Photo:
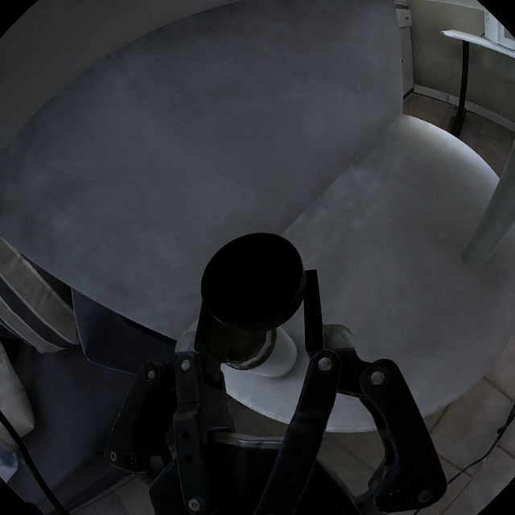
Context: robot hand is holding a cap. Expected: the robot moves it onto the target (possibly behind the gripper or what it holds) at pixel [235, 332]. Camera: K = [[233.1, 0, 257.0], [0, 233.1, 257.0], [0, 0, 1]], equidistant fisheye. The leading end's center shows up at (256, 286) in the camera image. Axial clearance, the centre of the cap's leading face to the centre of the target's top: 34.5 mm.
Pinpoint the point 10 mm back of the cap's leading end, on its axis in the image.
(249, 275)
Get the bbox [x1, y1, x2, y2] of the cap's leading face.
[212, 247, 306, 334]
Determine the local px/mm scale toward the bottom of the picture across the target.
1.6
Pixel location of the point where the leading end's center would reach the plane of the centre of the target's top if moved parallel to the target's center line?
(275, 311)
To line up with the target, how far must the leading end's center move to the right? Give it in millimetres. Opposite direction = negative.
-24.7
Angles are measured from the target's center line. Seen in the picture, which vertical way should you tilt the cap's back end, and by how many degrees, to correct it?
Down, 5°
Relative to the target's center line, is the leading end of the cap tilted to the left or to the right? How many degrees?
0°
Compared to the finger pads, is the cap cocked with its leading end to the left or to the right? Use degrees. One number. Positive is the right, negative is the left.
0
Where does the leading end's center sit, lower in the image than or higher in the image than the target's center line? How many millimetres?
higher, 10.7 mm
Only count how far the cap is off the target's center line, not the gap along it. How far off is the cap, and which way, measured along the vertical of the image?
10.7 mm toward the top
